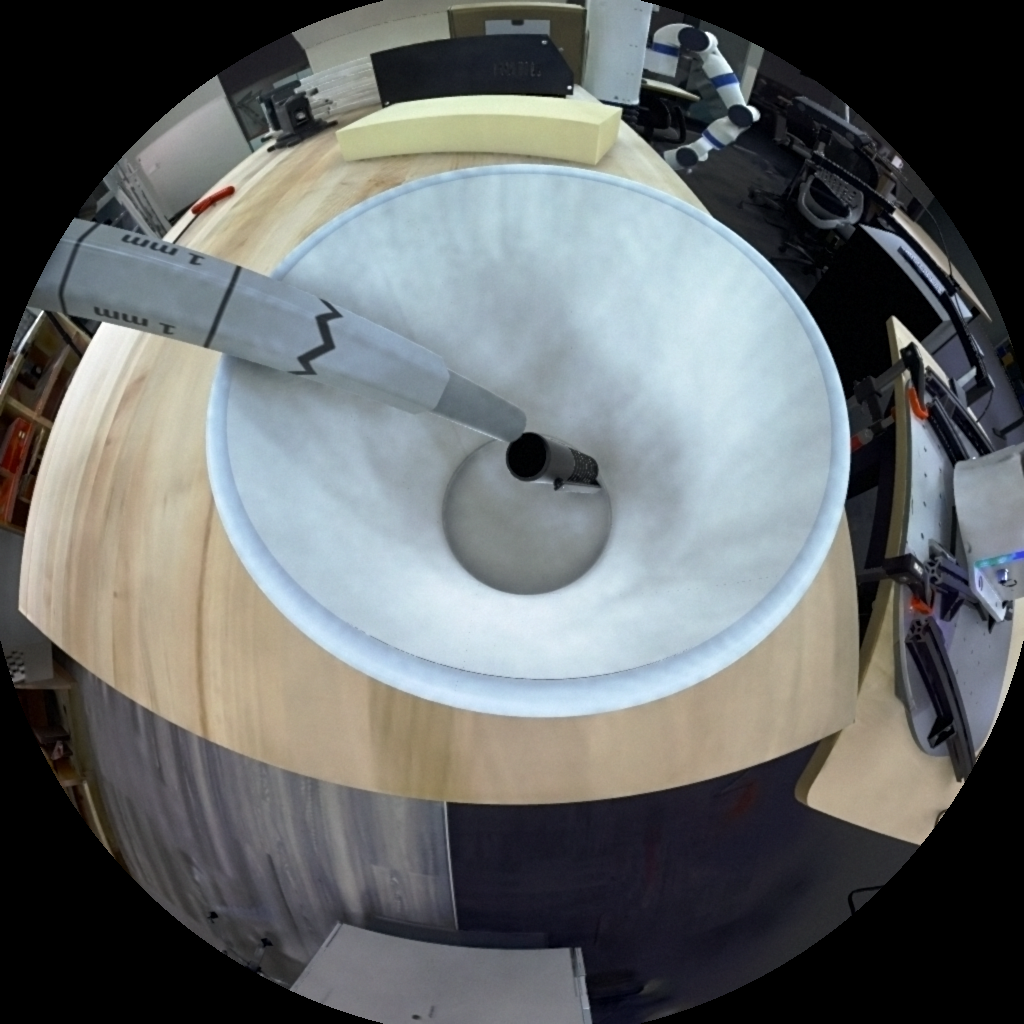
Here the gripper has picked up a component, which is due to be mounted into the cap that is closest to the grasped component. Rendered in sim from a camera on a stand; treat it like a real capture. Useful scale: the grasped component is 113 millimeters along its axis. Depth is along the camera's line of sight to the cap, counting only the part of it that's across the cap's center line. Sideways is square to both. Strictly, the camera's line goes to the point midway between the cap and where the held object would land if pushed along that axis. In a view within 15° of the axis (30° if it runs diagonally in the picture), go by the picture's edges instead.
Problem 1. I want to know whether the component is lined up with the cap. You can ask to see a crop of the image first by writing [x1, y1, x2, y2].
[410, 320, 610, 520]
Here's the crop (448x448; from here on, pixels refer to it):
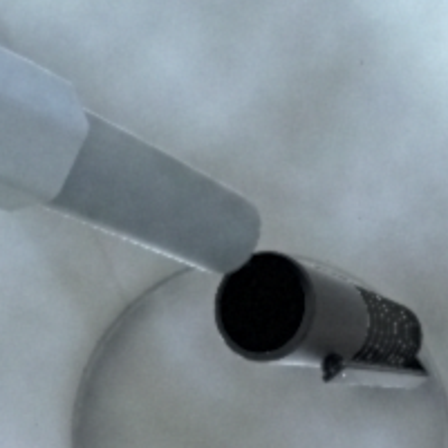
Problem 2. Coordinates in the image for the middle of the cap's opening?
(261, 305)
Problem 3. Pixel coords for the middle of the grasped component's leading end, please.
(224, 233)
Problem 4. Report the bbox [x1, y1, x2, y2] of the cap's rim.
[220, 258, 304, 353]
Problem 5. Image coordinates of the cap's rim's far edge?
(222, 293)
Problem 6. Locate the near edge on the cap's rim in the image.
(302, 319)
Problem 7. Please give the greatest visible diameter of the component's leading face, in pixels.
85 px
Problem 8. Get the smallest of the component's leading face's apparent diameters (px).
66 px
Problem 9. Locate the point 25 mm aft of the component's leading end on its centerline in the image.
(53, 153)
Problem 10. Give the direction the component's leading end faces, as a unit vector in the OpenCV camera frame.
[0.56, 0.08, 0.83]
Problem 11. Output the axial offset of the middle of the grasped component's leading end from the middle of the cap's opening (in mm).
5.5 mm
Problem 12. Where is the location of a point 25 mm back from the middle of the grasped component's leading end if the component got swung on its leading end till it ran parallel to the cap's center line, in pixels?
(71, 179)
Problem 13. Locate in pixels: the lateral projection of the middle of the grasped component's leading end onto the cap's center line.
(237, 300)
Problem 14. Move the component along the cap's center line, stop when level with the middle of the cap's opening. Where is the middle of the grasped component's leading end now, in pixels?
(248, 242)
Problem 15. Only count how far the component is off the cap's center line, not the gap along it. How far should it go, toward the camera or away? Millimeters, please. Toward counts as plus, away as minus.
+3.8 mm
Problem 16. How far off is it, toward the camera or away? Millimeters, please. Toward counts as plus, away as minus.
-3.8 mm
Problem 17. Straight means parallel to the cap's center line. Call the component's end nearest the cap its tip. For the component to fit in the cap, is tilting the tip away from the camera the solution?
Yes
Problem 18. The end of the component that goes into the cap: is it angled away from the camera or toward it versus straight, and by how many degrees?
Toward the camera, 7°
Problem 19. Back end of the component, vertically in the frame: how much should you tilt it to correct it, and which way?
4°, down
